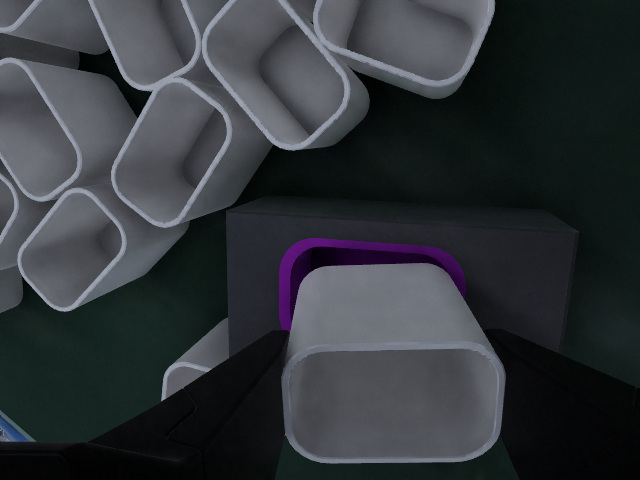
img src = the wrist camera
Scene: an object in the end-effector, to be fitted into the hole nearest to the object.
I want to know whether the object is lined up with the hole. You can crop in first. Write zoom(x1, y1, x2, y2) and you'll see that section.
zoom(210, 160, 530, 480)
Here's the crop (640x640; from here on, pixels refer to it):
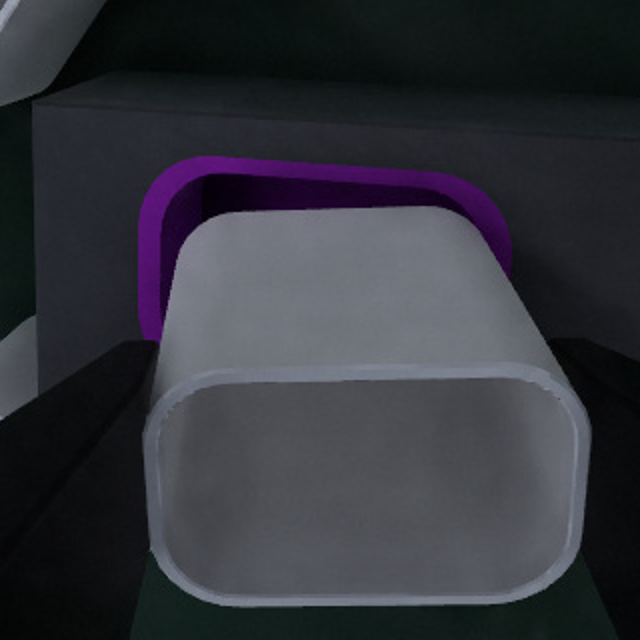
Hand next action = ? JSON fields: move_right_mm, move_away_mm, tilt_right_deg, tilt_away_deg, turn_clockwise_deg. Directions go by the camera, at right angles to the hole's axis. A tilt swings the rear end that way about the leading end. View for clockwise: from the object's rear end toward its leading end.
{"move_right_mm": -2.8, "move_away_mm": 0.9, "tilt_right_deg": -12, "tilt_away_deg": -2, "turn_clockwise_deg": 3}
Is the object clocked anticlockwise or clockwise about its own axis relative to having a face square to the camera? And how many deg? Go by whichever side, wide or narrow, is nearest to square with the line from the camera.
Clockwise, 8°
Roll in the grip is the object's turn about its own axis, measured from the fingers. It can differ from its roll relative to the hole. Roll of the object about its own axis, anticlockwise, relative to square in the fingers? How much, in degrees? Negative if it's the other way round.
1
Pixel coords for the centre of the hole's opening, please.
(315, 285)
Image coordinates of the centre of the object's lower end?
(331, 299)
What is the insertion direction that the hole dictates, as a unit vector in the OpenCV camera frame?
[0.22, -0.21, 0.95]
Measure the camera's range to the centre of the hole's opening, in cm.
13.9 cm
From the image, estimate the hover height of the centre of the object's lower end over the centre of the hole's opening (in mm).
5.2 mm
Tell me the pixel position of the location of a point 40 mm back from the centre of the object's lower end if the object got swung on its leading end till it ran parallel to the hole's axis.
(285, 440)
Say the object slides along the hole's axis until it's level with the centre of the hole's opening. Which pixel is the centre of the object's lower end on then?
(335, 286)
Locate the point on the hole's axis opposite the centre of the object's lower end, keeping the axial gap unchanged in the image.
(310, 297)
